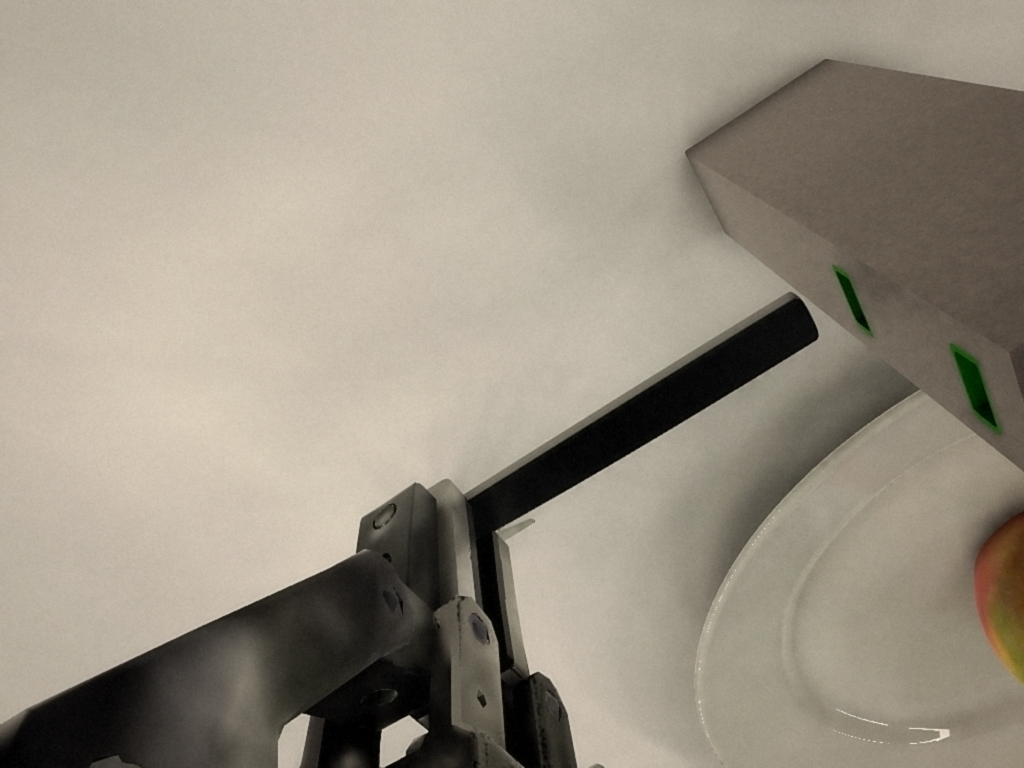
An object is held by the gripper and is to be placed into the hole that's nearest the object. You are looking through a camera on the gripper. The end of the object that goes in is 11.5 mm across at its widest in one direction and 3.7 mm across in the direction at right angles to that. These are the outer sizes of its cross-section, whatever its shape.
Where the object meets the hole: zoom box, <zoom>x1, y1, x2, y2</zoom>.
<zoom>590, 160, 910, 480</zoom>
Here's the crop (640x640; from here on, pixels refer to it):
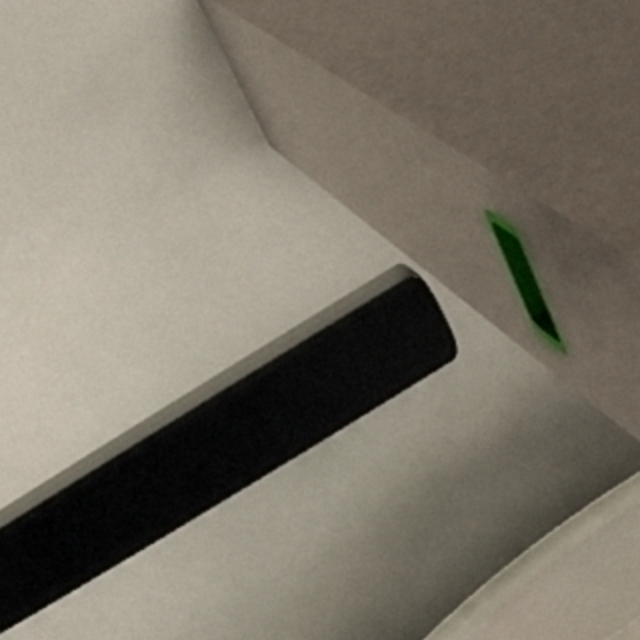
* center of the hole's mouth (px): (525, 282)
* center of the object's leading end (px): (435, 306)
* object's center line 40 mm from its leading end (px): (71, 522)
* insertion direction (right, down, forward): [0.84, -0.52, -0.18]
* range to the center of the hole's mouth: 14.5 cm
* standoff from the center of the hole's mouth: 7 mm
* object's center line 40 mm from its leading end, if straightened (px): (69, 521)
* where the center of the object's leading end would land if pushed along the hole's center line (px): (507, 264)
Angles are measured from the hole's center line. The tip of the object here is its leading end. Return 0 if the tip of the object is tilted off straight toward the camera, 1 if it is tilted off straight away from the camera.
0
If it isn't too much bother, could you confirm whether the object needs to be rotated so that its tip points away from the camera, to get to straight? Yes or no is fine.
Yes
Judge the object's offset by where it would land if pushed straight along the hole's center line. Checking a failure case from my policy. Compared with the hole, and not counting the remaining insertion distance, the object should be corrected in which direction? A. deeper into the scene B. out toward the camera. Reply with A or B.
B
